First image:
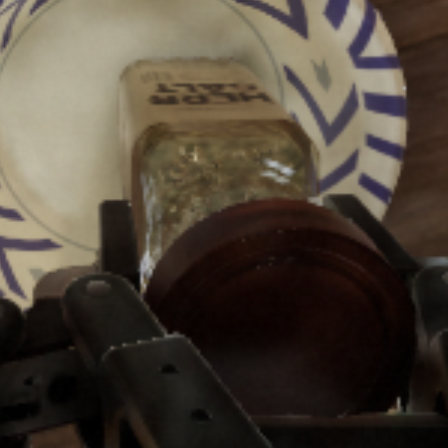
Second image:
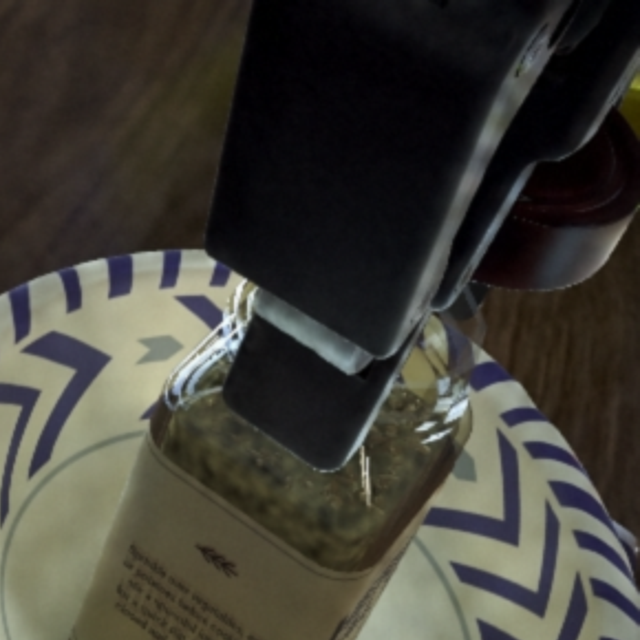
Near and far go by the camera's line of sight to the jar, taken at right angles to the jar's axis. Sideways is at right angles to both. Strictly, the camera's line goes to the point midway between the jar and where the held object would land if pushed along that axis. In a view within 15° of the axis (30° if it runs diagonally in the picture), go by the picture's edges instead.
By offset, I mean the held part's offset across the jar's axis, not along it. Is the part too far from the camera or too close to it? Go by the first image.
Too close to the camera, by 5.9 mm.
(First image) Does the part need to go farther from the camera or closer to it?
Farther from the camera, by 5.9 mm.
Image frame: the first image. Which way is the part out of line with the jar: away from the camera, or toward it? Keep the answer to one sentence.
It is out of line toward the camera.
